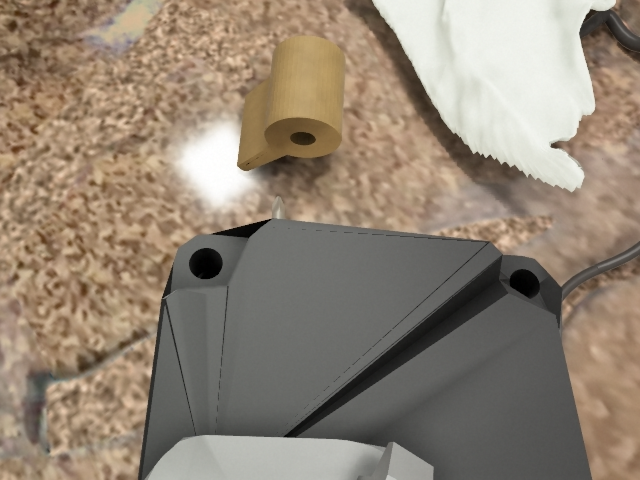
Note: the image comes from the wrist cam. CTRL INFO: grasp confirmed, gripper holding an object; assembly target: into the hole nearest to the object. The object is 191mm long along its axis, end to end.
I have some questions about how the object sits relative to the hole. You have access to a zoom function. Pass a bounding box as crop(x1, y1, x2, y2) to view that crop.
crop(210, 90, 350, 230)
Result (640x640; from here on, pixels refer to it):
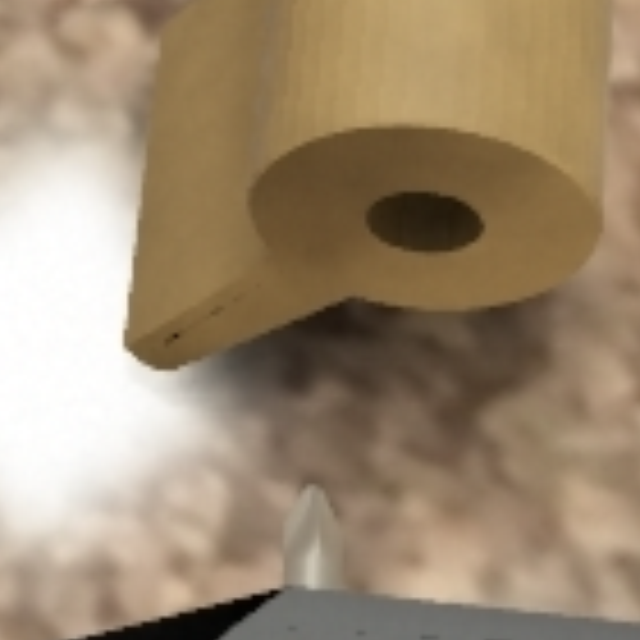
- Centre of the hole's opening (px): (424, 223)
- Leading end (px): (314, 488)
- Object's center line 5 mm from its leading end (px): (313, 531)
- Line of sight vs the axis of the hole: 59 deg
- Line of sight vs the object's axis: 48 deg

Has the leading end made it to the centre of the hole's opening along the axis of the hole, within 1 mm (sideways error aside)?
No
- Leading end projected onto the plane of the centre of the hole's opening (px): (336, 249)
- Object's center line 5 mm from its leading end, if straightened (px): (309, 540)

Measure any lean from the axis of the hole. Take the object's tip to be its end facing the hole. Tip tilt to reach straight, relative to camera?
17° toward the camera.

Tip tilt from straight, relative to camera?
17° away from the camera.

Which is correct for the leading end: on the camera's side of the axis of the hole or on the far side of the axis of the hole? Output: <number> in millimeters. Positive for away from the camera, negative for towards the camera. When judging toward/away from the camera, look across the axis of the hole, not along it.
+5.9

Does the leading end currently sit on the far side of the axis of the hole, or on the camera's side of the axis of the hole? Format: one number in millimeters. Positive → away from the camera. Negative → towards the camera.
+5.9

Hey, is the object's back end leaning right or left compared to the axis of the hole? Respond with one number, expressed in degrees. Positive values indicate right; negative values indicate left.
+3

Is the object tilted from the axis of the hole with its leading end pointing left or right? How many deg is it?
3 deg left
